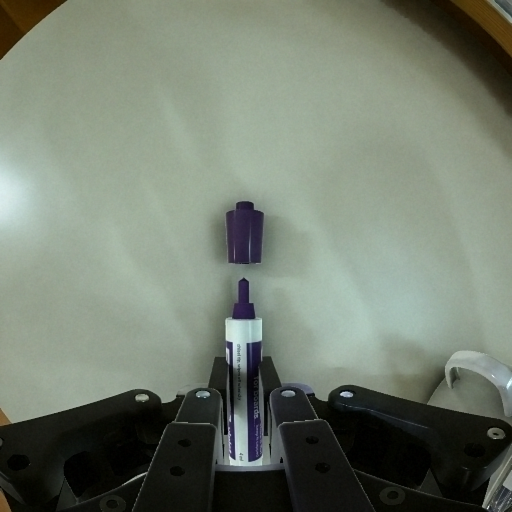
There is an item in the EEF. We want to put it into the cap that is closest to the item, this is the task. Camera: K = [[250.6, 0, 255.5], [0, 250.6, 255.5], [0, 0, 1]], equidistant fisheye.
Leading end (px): (243, 277)
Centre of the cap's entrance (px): (244, 263)
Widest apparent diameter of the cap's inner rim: 24 px
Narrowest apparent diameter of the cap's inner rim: 1 px
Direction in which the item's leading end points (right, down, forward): [0.00, -0.99, 0.15]
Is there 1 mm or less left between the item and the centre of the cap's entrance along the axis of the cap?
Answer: No
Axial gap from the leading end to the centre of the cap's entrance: 6.4 mm
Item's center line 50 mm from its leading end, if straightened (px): (244, 378)
